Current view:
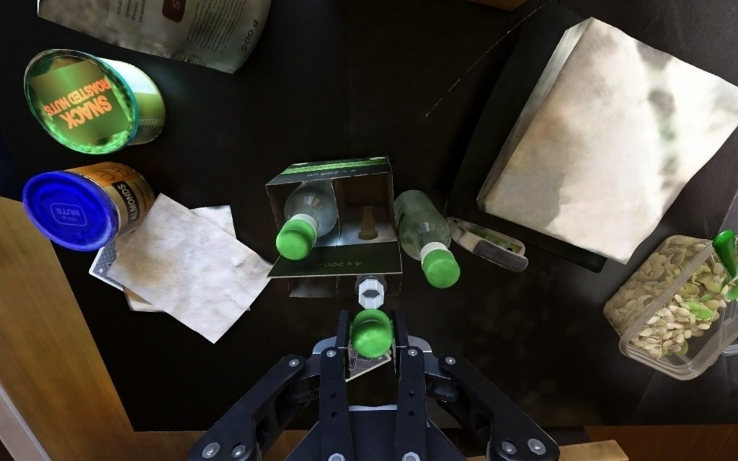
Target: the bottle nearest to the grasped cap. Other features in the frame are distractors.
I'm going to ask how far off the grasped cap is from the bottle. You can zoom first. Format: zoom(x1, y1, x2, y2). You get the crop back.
zoom(310, 250, 430, 370)
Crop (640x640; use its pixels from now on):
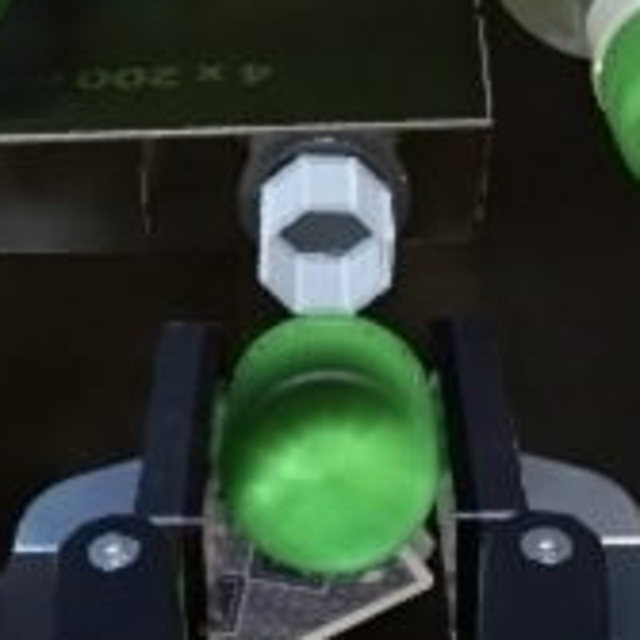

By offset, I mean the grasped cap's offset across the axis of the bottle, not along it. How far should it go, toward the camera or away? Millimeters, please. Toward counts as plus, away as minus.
-1.8 mm

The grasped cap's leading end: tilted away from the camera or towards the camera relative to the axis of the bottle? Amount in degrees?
15° away

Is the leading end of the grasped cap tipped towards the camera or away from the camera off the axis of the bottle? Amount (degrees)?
15° away

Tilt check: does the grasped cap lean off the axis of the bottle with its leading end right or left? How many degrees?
0°
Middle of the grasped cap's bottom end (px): x=329, y=411
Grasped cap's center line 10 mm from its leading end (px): x=329, y=448
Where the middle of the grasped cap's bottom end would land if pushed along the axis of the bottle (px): x=324, y=249
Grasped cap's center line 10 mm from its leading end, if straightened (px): x=330, y=468
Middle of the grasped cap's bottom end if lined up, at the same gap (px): x=331, y=422
